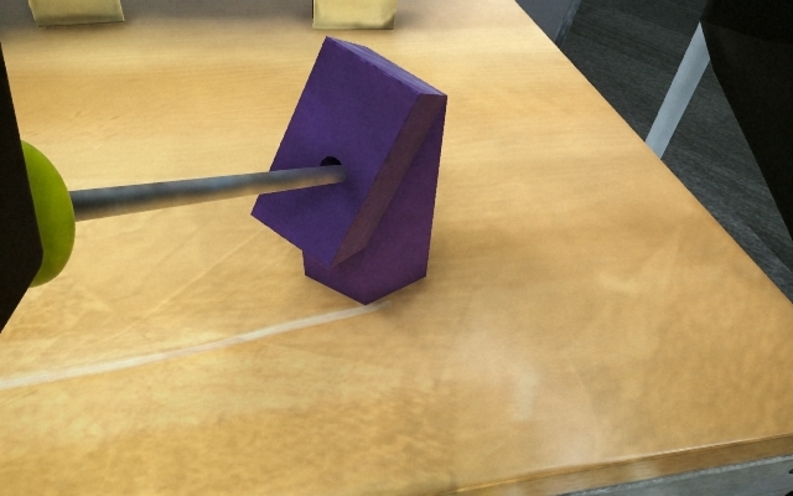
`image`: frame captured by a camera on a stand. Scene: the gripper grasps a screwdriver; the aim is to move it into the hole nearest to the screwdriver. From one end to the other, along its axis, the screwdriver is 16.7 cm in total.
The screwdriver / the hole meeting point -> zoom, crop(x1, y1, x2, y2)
crop(270, 100, 400, 230)
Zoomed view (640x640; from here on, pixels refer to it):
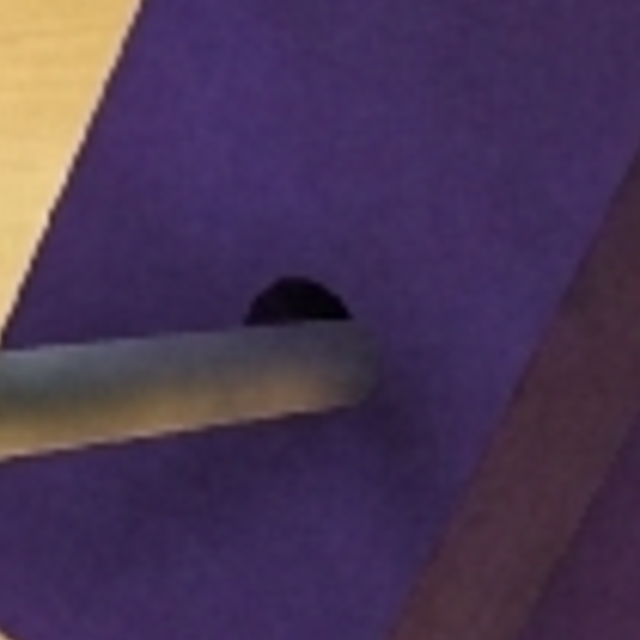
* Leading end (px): (353, 360)
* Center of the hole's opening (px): (300, 344)
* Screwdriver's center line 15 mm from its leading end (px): (193, 382)
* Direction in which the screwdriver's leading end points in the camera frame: [0.45, -0.20, 0.87]
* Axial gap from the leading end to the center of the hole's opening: 1.6 mm
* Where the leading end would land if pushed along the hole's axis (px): (365, 357)
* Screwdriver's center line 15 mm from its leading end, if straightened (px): (223, 394)
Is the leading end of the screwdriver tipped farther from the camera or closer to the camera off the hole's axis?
Closer
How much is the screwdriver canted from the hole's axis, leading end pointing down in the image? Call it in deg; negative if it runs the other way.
4
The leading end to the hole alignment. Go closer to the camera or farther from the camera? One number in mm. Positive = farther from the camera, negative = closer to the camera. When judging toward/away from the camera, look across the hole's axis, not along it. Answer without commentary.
3.8
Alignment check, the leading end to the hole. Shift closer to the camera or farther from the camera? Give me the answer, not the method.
Farther
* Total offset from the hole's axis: 4.1 mm
